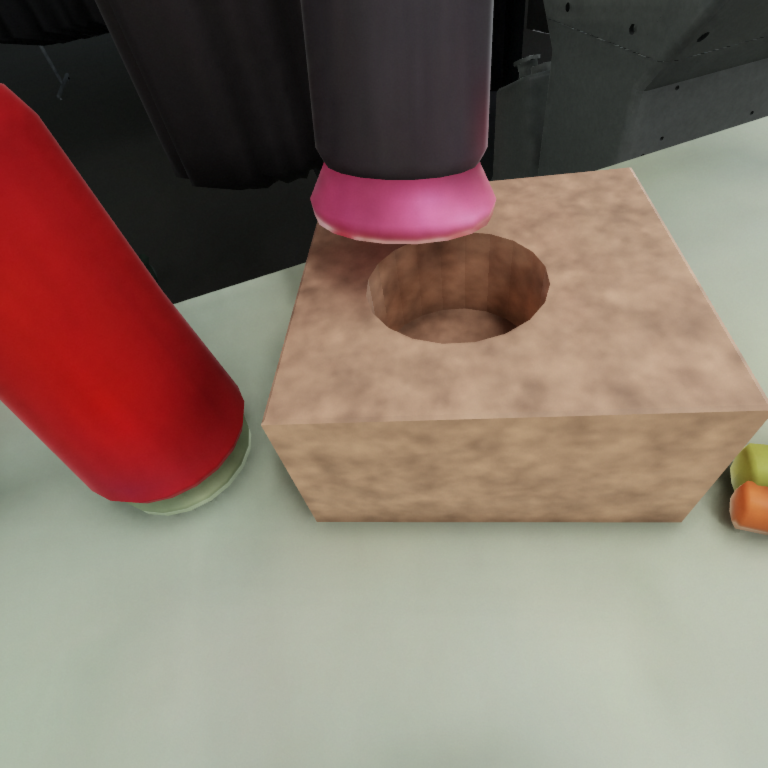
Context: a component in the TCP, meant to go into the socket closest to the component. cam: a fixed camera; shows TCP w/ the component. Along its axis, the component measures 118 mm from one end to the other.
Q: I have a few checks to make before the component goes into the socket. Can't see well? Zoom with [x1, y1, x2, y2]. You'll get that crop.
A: [170, 0, 640, 470]
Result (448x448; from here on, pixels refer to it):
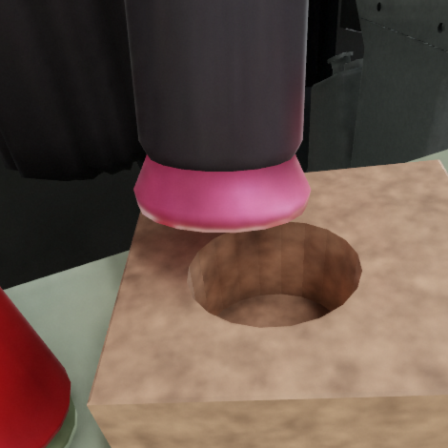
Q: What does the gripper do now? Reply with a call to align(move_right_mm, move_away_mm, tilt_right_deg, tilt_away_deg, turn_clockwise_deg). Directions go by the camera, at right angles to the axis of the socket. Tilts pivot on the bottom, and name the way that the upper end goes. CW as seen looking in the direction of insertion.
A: align(10.8, -10.6, -6, -11, 0)
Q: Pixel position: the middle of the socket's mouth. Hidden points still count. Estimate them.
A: [271, 268]
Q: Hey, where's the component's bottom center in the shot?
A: [221, 201]
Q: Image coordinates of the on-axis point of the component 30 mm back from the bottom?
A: [223, 47]
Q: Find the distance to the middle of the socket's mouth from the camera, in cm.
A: 11.3 cm
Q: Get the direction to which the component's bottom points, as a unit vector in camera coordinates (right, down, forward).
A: [0.02, 0.78, 0.63]
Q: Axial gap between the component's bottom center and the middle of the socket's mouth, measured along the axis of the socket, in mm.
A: 13.1 mm
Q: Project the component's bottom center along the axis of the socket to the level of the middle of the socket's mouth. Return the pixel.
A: [227, 246]
